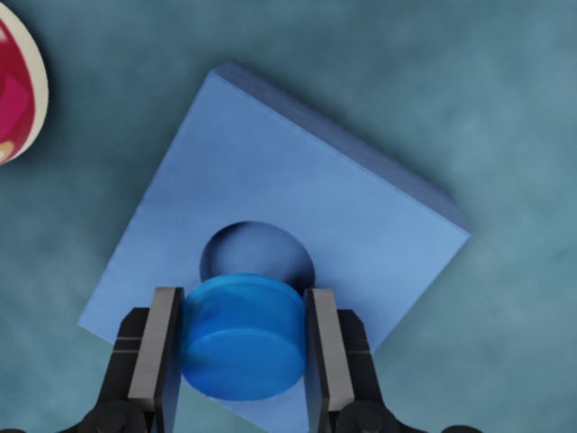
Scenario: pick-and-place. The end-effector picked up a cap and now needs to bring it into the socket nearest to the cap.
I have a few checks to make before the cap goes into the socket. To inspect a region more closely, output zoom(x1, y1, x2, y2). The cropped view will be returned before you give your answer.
zoom(120, 163, 390, 433)
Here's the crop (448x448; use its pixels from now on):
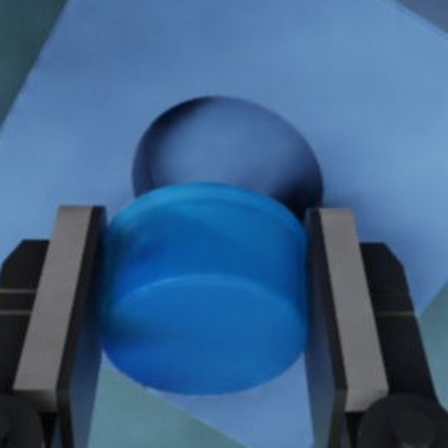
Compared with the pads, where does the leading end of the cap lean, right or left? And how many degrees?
0 degrees
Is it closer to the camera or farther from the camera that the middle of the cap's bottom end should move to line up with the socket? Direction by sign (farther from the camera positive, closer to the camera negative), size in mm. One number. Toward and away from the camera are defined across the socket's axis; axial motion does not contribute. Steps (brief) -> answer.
Leading end at (206, 248), socket at (226, 186)
Gap along the axis ≈ 16.2 mm
Pushed straight in, it lands at (224, 200)
Its miss has a component of 13.9 px farther from the camera
Scale that way ≈ 5.03 px/mm
Offset = 13.9 / 5.03 = 2.8 mm
So: -2.8
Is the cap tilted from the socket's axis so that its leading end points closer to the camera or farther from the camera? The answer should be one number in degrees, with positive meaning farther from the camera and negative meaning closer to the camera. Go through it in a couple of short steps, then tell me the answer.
Leading end at (206, 248)
10 mm back along its center line: (205, 300)
If it were straight, that would be at (193, 283)
The difference has a component of 13.8 px farther from the camera
At about 5.58 px/mm, that's 13.8 / 5.58 = 2.5 mm
Its back end leans asin(2.5 / 10) = 14° that way, so its leading end points closer to the camera
So: -14
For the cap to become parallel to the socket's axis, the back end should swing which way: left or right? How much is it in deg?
left, 14 degrees
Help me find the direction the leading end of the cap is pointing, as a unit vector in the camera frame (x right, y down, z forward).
[-0.04, -0.64, 0.77]
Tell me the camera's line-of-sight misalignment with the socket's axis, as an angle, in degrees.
29 degrees
